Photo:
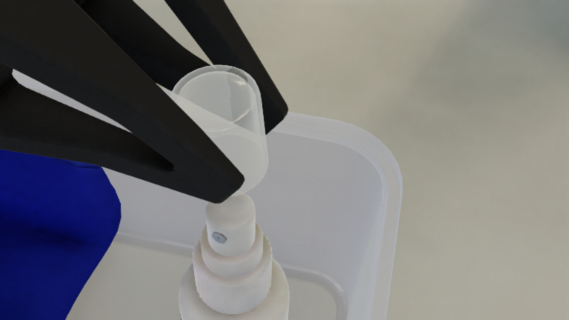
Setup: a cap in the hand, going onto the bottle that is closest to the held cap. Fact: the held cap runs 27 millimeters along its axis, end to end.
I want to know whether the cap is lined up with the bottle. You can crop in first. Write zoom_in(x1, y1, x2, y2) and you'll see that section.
zoom_in(130, 20, 380, 270)
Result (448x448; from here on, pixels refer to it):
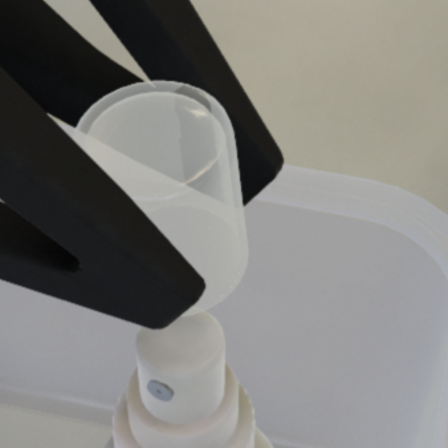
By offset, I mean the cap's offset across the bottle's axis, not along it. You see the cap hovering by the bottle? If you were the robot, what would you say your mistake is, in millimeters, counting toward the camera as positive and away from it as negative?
-5 mm
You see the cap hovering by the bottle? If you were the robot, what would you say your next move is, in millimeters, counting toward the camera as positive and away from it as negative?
+5 mm
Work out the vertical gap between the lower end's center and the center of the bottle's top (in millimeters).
12 mm
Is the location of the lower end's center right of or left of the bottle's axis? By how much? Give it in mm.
0 mm
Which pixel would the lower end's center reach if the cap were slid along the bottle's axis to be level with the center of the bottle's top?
x=178, y=310
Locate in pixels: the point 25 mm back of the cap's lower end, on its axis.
x=153, y=144
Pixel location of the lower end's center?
x=175, y=259
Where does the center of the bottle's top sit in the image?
x=180, y=337
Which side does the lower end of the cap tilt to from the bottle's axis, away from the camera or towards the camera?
away
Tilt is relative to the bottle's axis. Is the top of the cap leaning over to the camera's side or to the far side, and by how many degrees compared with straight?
To the camera's side, 2.7 degrees.
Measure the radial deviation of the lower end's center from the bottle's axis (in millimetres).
5 mm
